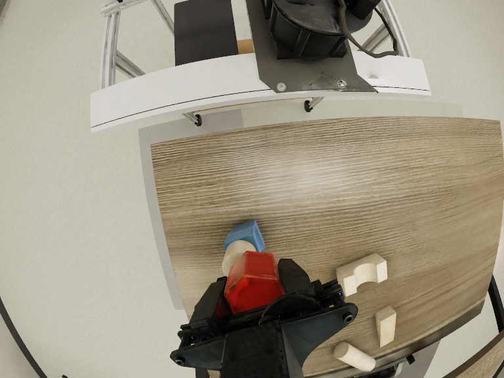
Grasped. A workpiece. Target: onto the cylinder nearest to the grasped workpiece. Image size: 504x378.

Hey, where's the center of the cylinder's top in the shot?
(239, 268)
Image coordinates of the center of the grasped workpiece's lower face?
(255, 271)
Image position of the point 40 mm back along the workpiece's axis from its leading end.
(255, 299)
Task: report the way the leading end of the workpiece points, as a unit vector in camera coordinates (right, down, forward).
[0.01, -0.11, 0.99]
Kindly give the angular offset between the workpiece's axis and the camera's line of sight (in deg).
27°
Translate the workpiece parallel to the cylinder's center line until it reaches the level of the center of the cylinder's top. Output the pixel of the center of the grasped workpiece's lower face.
(255, 271)
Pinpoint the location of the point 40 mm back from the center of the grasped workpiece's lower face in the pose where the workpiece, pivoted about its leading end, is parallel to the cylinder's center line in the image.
(255, 298)
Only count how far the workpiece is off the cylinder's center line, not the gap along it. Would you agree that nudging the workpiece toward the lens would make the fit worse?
No
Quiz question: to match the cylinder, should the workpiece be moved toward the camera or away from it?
Toward it
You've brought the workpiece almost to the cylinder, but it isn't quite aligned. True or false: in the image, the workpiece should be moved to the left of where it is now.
True
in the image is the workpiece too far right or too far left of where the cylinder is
too far right
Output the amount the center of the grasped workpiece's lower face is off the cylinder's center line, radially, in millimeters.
12.9 mm
